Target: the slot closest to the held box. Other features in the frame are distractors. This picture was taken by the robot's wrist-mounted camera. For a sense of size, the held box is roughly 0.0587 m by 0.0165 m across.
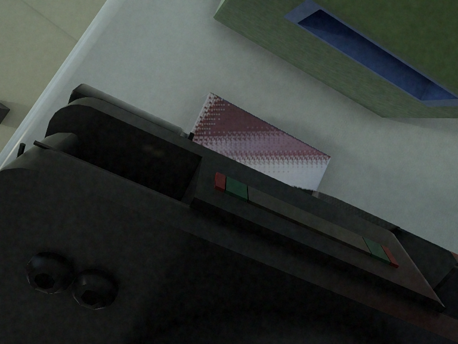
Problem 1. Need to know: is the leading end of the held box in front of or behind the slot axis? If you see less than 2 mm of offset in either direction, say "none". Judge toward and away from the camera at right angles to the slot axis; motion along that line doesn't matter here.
Behind
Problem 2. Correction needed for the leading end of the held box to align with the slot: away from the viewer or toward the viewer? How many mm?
18.9 mm toward
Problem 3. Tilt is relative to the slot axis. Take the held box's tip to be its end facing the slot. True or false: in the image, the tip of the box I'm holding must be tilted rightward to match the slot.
True
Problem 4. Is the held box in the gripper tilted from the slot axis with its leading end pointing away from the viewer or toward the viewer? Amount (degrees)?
6° away
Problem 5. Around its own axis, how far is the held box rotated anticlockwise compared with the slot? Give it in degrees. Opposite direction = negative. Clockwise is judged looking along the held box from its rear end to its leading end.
-1
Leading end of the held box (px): (266, 126)
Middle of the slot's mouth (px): (377, 60)
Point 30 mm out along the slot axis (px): (339, 135)
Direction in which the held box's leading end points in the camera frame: [0.41, -0.91, 0.06]
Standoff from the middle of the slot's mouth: 36.2 mm
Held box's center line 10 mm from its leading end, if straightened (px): (256, 148)
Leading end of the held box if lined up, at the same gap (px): (332, 151)
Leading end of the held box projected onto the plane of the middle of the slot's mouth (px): (304, 48)
